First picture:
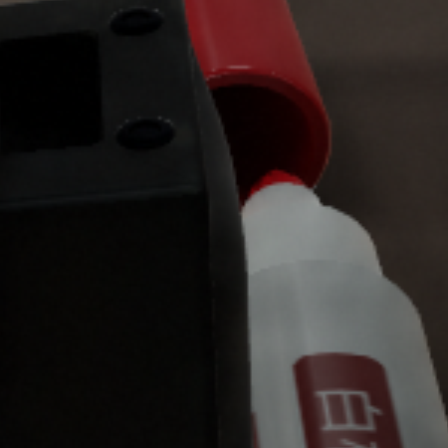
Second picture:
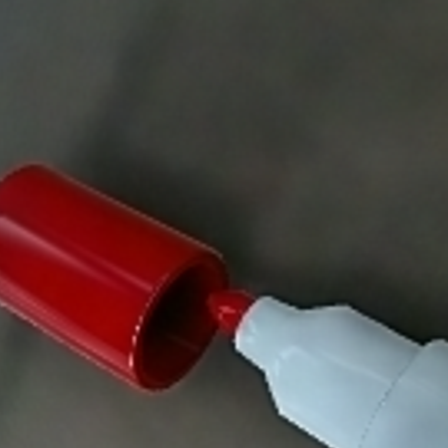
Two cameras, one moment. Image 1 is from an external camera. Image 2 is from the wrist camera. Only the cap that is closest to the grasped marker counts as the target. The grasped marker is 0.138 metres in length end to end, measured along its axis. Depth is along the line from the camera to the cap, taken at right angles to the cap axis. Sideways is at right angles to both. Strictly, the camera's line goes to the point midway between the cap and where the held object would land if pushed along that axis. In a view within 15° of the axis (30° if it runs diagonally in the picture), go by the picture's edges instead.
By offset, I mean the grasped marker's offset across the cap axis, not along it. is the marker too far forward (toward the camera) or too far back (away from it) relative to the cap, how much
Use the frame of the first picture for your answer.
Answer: too far back, 2.4 mm
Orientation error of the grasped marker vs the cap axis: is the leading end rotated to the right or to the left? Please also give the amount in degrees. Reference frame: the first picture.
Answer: 3° right
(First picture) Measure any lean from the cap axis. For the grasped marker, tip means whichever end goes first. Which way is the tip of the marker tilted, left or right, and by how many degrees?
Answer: Right, 3 degrees
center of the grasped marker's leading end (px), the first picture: x=274, y=177
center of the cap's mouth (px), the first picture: x=230, y=155
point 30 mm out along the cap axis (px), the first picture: x=287, y=369
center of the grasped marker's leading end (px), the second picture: x=211, y=297
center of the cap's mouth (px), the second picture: x=183, y=323
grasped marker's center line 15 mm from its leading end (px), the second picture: x=323, y=365
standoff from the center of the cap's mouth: 1.7 mm
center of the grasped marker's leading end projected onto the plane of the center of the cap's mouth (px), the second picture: x=200, y=291
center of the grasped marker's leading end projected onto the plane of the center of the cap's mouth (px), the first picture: x=271, y=167
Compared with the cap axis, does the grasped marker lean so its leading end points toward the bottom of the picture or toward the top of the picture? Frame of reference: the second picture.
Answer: up
